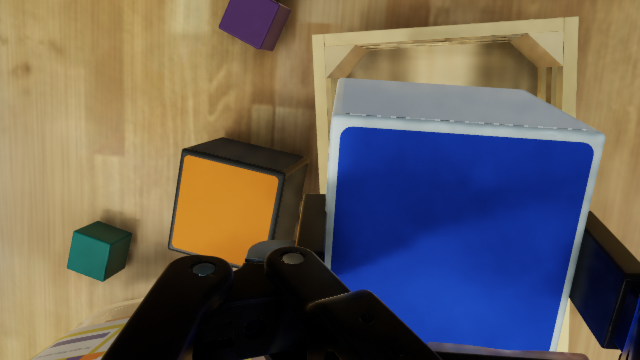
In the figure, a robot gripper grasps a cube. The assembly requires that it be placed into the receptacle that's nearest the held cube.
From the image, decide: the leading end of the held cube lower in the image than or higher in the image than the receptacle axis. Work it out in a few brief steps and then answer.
Leading end at (420, 171), receptacle at (440, 209)
Gap along the axis ≈ 24.2 mm
Pushed straight in, it lands at (421, 162)
Its miss has a component of 45.7 px toward the top of the picture
Scale that way ≈ 2.21 px/mm
Offset = 45.7 / 2.21 = 20.7 mm
Final answer: higher

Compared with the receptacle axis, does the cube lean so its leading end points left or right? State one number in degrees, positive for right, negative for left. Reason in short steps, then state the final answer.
Leading end at (420, 171)
50 mm back along its center line: (439, 220)
If it were straight, that would be at (416, 198)
The difference has a component of 23.2 px right
At about 3.26 px/mm, that's 23.2 / 3.26 = 7.1 mm
Its tail end leans asin(7.1 / 50) = 8° that way, so its leading end points left
Final answer: -8

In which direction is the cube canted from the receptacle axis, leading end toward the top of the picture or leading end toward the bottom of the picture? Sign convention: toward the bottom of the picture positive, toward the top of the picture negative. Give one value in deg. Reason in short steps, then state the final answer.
Leading end at (420, 171)
50 mm back along its center line: (439, 220)
If it were straight, that would be at (416, 198)
The difference has a component of 21.2 px toward the bottom of the picture
At about 3.11 px/mm, that's 21.2 / 3.11 = 6.8 mm
Its tail end leans asin(6.8 / 50) = 8° that way, so its leading end points toward the top of the picture
Final answer: -8

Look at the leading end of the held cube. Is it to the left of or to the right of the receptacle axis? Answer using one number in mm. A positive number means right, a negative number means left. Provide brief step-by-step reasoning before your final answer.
Leading end at (420, 171), receptacle at (440, 209)
Gap along the axis ≈ 24.2 mm
Pushed straight in, it lands at (421, 162)
Its miss has a component of 21.0 px left
Scale that way ≈ 2.3 px/mm
Offset = 21.0 / 2.3 = 9.1 mm
Final answer: -9.1

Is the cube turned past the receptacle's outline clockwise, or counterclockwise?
clockwise
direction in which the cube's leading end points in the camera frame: [0.06, -0.32, 0.95]
